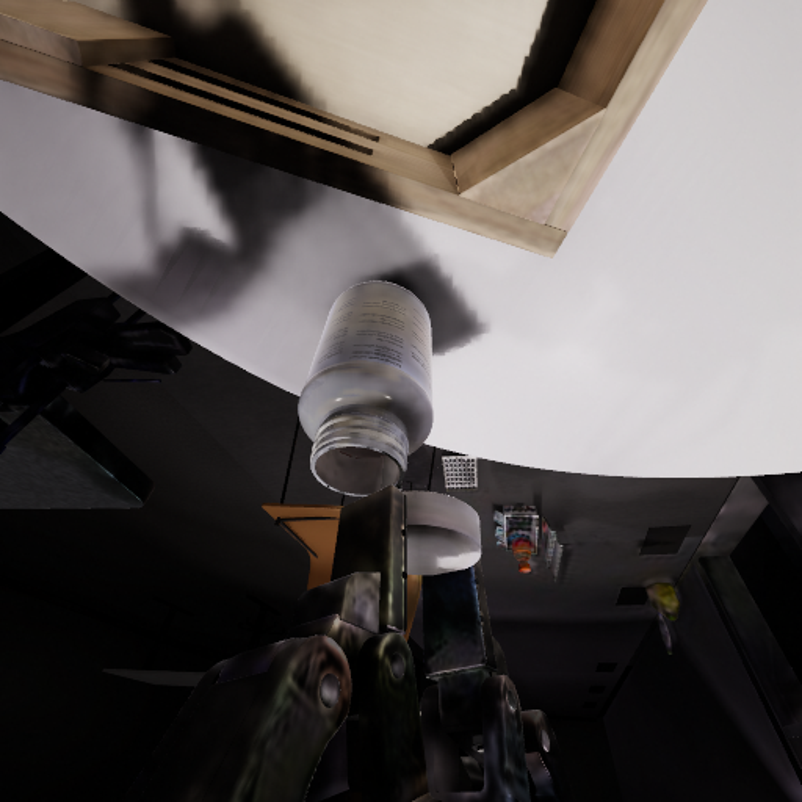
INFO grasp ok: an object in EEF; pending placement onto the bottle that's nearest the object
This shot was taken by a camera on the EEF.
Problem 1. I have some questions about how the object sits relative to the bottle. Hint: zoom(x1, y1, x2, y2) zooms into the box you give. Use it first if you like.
zoom(260, 360, 600, 700)
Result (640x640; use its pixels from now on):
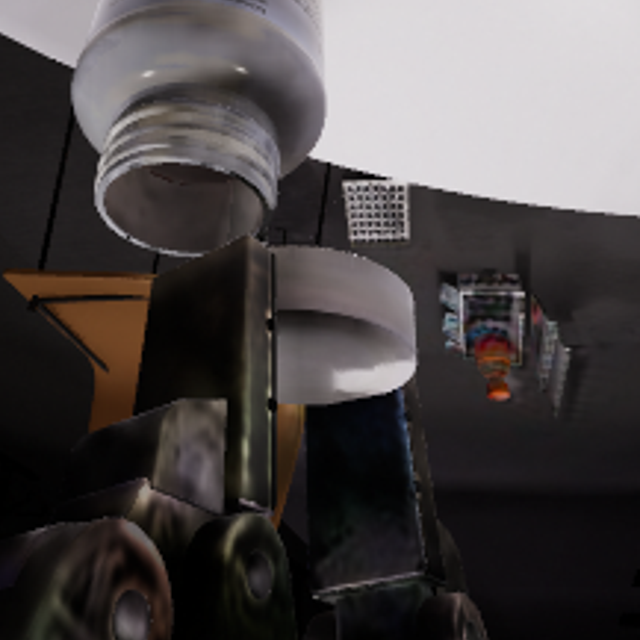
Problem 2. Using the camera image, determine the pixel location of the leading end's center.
[300, 303]
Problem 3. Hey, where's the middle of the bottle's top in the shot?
[183, 211]
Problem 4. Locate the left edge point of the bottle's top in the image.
[94, 204]
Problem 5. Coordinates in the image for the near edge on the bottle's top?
[182, 156]
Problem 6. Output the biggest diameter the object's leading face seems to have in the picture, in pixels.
223 px
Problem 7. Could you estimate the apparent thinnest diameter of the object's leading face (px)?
105 px
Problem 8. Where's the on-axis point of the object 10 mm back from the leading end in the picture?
[298, 358]
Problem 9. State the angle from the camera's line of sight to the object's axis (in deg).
64°
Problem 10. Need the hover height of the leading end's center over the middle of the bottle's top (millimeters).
16 mm
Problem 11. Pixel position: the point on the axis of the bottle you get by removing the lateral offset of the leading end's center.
[172, 288]
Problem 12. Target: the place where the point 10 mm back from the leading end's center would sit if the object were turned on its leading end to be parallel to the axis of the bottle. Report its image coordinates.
[299, 358]
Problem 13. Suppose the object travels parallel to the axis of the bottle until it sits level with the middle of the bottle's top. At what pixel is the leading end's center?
[301, 225]
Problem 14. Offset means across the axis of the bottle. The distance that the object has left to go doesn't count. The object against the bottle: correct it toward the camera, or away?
toward the camera
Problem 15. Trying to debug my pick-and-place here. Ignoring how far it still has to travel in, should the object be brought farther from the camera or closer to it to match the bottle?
Closer
